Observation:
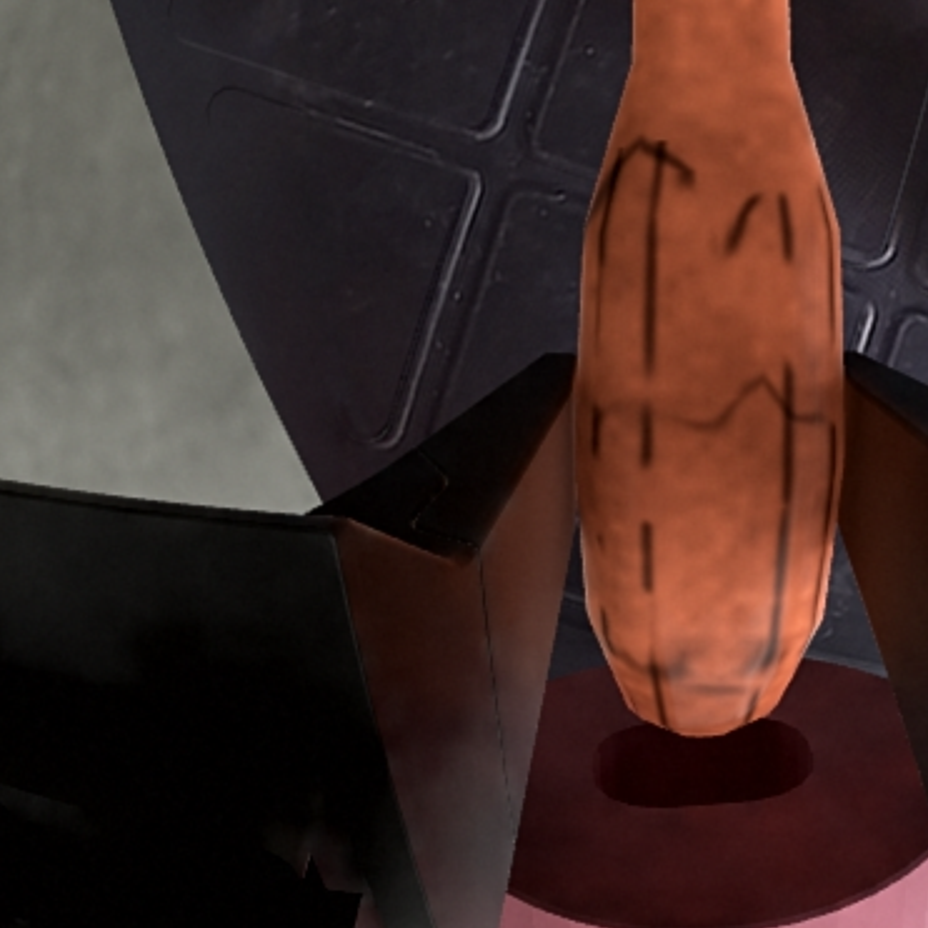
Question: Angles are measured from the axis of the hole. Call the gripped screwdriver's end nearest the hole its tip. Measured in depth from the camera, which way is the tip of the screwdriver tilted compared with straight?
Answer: Away from the camera

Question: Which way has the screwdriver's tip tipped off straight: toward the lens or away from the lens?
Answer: Away from the lens, by 8°.

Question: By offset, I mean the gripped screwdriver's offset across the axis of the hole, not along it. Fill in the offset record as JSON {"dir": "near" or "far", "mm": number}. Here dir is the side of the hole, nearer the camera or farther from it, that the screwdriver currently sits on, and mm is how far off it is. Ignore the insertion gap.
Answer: {"dir": "near", "mm": 8.5}

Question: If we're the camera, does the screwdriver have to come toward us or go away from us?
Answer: away from us

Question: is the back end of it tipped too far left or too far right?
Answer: right
